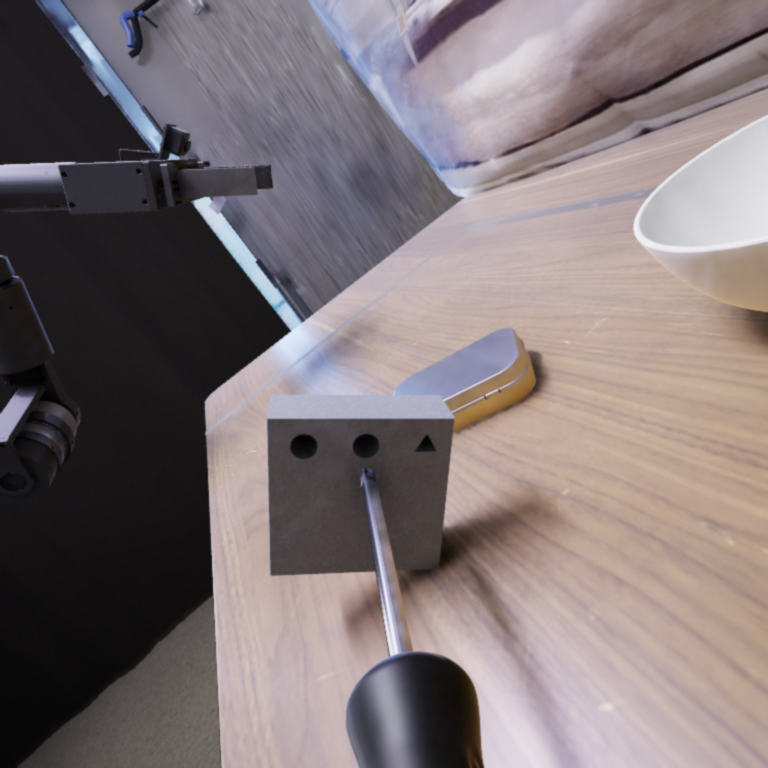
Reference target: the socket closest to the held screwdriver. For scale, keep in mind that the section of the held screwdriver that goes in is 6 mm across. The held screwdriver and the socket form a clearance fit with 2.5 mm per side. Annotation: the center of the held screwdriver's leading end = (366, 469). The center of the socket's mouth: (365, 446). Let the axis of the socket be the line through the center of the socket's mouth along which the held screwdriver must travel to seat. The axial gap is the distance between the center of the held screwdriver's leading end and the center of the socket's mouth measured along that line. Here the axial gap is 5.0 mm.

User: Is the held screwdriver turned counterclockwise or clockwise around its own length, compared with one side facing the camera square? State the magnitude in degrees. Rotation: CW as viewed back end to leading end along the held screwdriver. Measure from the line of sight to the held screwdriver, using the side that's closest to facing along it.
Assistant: Clockwise, 23 deg
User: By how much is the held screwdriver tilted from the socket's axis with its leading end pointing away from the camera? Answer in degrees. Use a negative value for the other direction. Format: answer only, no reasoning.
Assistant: 1
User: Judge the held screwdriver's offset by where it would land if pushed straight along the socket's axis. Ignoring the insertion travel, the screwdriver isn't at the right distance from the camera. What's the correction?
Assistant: Bring it closer to the camera.
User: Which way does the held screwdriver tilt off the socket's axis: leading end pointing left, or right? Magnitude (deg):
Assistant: 0 deg
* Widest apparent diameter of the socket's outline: 27 px
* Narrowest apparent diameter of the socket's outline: 24 px
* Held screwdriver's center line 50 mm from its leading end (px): (379, 544)
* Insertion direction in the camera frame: [-0.13, -0.33, 0.93]
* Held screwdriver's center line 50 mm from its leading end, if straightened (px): (381, 545)
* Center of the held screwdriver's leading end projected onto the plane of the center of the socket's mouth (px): (364, 463)
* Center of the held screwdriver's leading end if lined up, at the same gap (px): (367, 451)
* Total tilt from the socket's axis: 1 deg
